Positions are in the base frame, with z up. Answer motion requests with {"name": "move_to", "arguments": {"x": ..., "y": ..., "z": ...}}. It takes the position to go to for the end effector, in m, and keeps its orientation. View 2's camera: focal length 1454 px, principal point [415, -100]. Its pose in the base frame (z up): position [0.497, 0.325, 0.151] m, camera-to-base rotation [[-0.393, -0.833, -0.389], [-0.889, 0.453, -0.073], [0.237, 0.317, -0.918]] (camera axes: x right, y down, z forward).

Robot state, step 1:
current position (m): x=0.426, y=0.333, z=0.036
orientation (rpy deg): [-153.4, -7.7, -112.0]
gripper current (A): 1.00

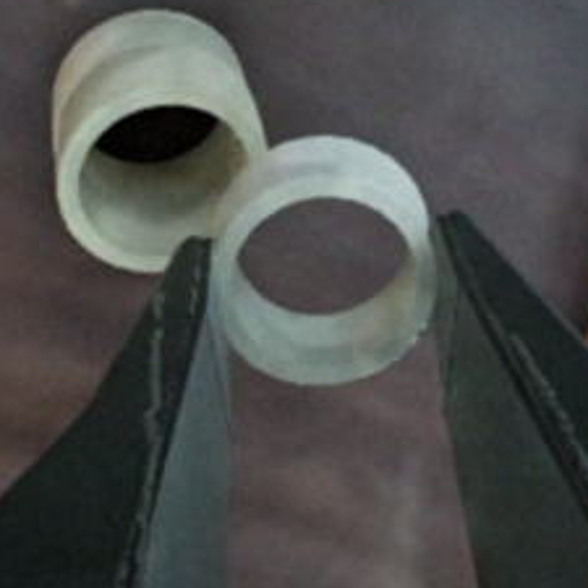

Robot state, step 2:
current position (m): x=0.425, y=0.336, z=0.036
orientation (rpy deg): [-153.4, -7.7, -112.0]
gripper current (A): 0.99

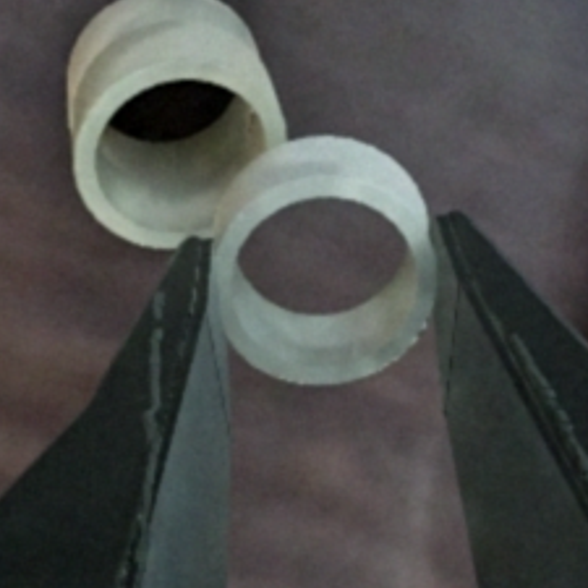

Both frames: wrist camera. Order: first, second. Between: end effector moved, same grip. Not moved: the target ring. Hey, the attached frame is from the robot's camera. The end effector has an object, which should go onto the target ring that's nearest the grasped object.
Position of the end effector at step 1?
x=0.426, y=0.333, z=0.036
